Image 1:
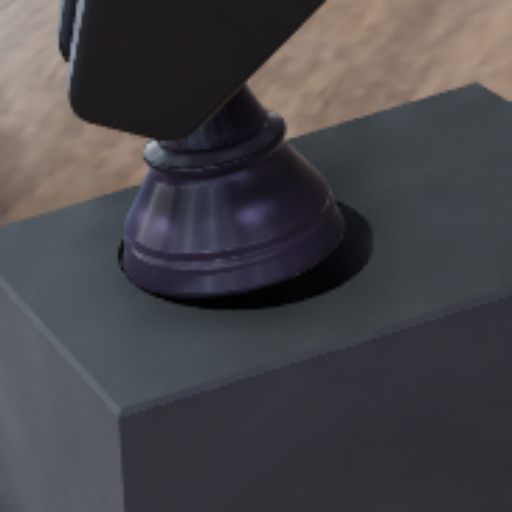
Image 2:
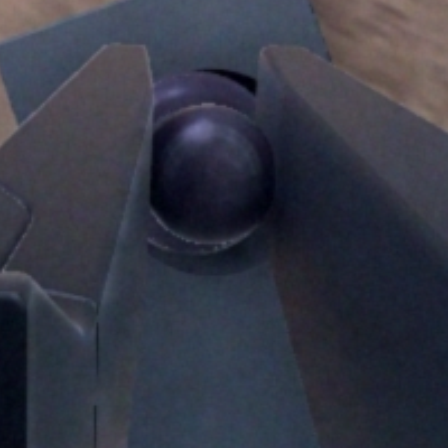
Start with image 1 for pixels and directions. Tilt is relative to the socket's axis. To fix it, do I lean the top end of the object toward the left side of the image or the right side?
Right side

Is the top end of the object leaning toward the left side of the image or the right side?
Left side

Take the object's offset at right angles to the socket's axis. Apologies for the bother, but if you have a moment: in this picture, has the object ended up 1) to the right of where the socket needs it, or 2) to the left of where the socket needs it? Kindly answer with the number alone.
2

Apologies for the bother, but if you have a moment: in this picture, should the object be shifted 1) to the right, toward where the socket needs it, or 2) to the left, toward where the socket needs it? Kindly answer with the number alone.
1

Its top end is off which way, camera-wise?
Away from the camera.

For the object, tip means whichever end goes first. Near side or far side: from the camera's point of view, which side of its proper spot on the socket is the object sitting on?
Near side

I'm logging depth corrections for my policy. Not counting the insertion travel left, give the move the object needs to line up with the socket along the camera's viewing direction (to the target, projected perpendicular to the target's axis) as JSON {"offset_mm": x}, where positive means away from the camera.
{"offset_mm": 2}

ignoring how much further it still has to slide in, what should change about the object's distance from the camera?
make it farther
